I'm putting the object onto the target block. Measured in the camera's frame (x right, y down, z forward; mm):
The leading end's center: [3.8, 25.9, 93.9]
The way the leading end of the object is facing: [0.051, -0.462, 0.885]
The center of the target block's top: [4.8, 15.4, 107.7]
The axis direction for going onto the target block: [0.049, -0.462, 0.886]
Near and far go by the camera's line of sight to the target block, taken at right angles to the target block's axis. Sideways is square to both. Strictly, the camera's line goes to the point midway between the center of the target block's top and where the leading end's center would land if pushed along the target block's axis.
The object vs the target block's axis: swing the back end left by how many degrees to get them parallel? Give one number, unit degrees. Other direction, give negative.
0
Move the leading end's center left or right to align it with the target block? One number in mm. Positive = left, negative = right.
0
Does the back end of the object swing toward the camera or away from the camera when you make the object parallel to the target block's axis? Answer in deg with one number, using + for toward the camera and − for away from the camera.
0
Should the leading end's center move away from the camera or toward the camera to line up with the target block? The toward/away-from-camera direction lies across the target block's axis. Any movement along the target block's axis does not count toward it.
toward
